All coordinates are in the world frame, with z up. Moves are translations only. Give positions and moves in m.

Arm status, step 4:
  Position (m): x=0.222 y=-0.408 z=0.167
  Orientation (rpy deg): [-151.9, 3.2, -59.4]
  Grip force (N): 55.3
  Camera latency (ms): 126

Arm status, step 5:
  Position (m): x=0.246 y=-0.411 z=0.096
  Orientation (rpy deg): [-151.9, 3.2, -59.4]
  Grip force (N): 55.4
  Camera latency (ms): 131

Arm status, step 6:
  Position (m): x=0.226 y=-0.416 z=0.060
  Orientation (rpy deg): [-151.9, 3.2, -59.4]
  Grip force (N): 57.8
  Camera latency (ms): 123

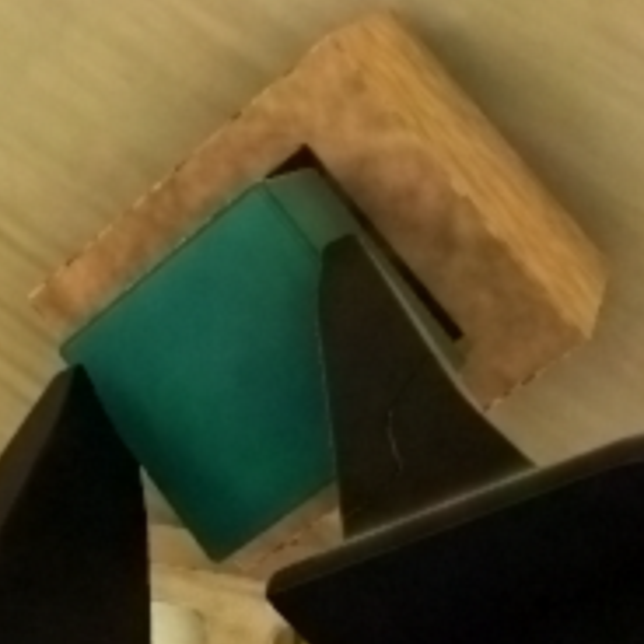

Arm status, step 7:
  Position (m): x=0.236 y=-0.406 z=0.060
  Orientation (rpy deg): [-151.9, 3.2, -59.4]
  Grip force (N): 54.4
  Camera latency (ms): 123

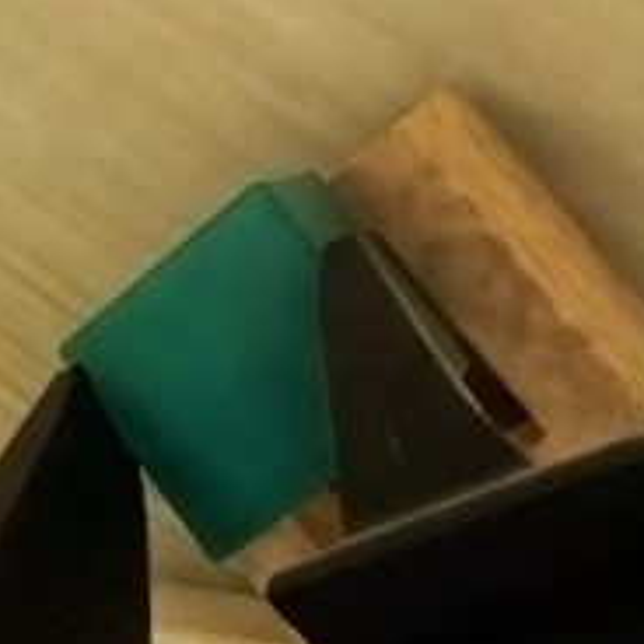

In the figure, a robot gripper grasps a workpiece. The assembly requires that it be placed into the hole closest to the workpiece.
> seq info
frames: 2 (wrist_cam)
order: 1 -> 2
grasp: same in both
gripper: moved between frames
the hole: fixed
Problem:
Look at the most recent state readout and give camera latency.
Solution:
123 ms

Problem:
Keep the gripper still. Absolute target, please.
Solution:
x=0.236 y=-0.406 z=0.060
